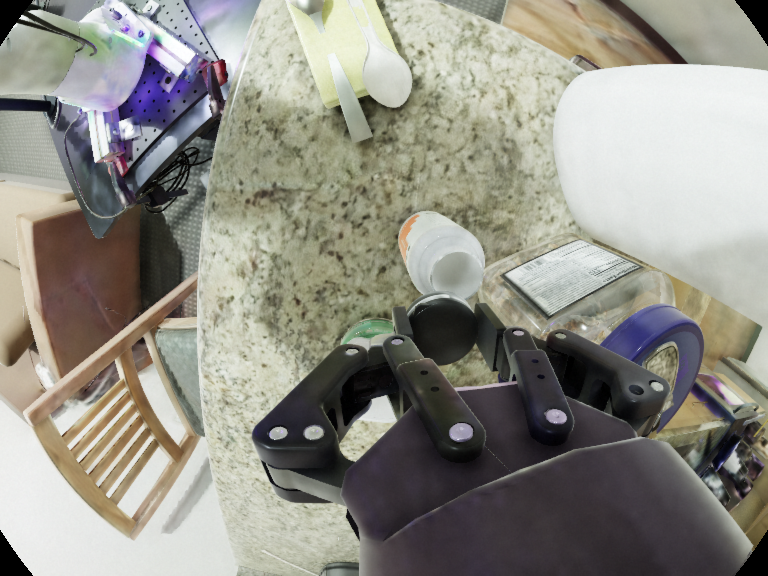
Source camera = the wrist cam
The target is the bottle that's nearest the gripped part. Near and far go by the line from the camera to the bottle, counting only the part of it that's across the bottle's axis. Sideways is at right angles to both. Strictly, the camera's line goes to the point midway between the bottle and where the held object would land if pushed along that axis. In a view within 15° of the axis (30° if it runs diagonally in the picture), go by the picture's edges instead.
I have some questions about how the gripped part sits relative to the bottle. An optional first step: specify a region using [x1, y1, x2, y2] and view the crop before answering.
[340, 210, 550, 420]
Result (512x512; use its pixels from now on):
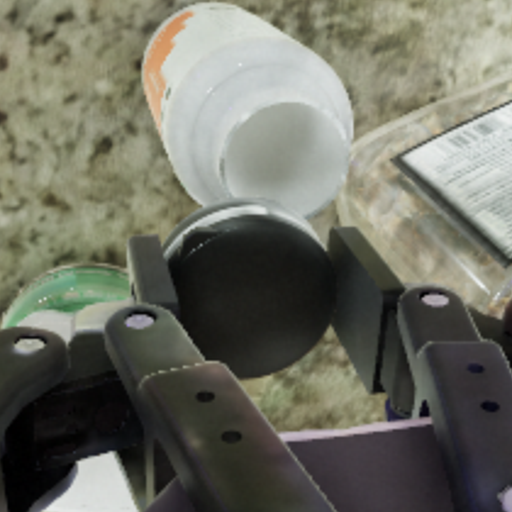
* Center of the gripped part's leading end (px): (239, 276)
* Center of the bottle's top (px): (285, 163)
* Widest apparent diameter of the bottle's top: 136 px
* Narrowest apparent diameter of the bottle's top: 123 px
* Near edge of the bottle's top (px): (254, 106)
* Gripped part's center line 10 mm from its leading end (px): (246, 298)
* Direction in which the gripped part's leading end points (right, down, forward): [0.00, -0.37, 0.93]
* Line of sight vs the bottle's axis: 25 deg
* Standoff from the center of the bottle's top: 9.7 mm
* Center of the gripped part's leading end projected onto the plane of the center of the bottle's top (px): (231, 258)
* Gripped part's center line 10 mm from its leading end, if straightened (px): (248, 297)

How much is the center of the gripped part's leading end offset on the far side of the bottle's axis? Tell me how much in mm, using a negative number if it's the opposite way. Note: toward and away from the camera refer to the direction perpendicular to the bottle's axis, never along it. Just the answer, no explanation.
14.2

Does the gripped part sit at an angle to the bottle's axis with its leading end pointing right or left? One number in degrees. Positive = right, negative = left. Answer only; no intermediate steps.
2

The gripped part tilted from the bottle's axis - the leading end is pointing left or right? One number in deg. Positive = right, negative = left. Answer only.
2

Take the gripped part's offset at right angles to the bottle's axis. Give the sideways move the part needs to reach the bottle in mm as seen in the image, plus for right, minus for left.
+22.5 mm

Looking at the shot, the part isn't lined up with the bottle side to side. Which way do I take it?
Right
